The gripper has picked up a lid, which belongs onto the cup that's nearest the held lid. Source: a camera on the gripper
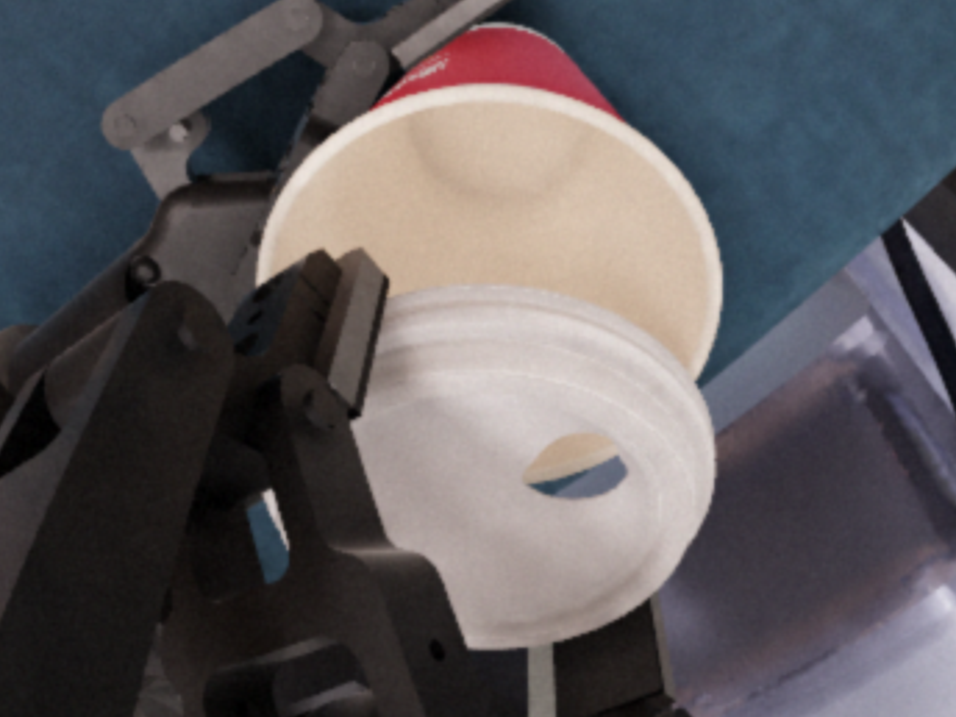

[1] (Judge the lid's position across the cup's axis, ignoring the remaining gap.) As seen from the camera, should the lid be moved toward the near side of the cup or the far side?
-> near
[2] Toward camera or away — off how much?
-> 31.2 mm away from the camera.
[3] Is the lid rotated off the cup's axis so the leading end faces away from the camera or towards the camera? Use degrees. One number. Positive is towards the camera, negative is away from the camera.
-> 1
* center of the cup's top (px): x=487, y=317
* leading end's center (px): x=485, y=476
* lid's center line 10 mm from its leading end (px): x=483, y=516
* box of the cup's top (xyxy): [258, 89, 720, 489]
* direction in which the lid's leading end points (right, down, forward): [0.03, -0.38, 0.92]
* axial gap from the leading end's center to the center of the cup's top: 5.3 mm
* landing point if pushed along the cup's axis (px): x=486, y=457
